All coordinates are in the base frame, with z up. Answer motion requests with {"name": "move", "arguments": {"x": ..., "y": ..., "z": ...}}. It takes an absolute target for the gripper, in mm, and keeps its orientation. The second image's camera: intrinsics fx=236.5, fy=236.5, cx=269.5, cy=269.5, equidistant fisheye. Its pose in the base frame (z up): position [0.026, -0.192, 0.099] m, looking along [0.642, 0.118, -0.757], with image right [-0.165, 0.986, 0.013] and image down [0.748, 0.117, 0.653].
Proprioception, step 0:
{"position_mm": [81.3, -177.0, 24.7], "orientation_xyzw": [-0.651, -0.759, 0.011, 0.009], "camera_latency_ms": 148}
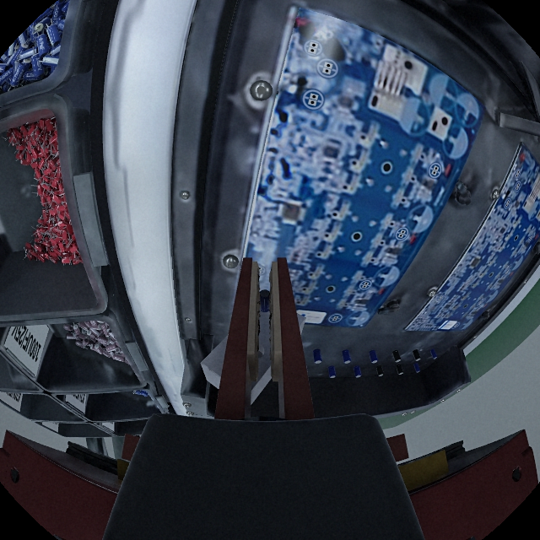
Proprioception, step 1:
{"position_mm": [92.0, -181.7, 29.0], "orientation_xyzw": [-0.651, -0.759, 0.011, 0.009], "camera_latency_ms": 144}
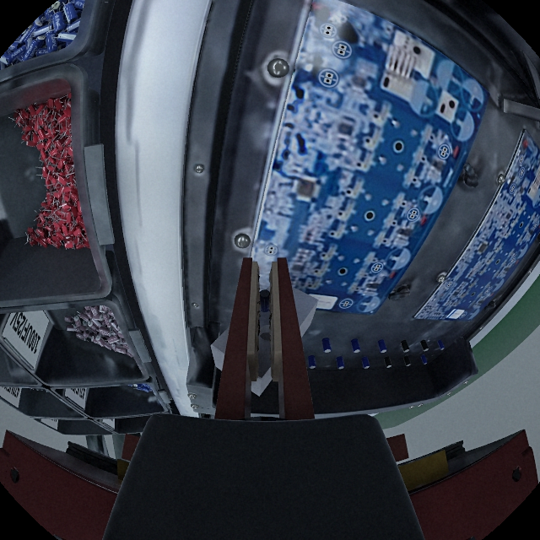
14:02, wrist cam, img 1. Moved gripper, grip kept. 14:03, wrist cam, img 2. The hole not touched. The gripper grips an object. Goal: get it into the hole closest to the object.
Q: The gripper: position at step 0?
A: [81.3, -177.0, 24.7]
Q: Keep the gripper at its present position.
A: {"name": "move", "arguments": {"x": 92.0, "y": -181.7, "z": 29.0}}
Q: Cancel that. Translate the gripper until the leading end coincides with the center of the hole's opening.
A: {"name": "move", "arguments": {"x": 101.6, "y": -178.7, "z": 35.2}}
